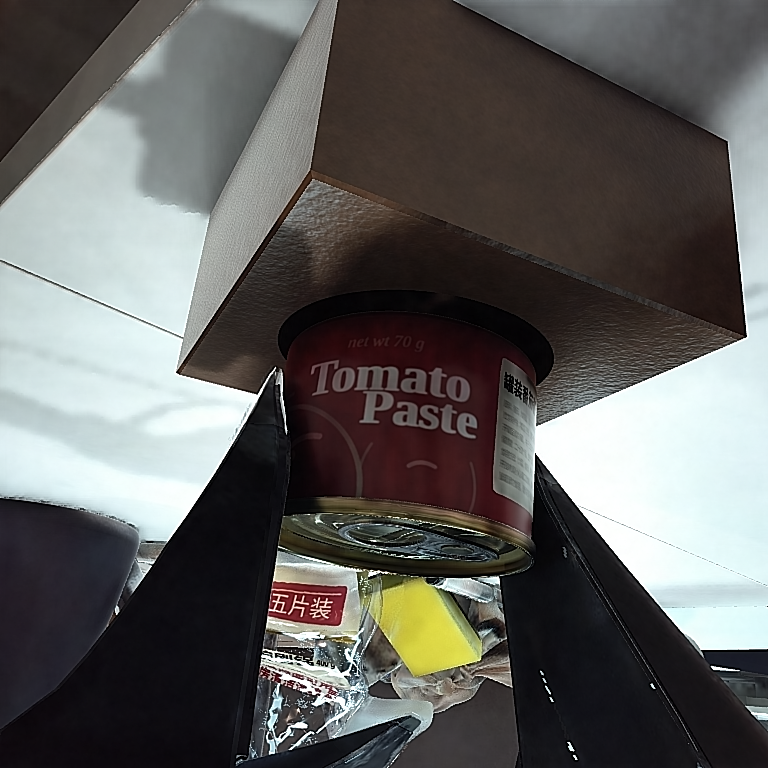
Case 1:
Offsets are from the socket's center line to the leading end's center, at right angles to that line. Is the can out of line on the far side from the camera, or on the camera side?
On the far side from the camera, 3.5 mm.
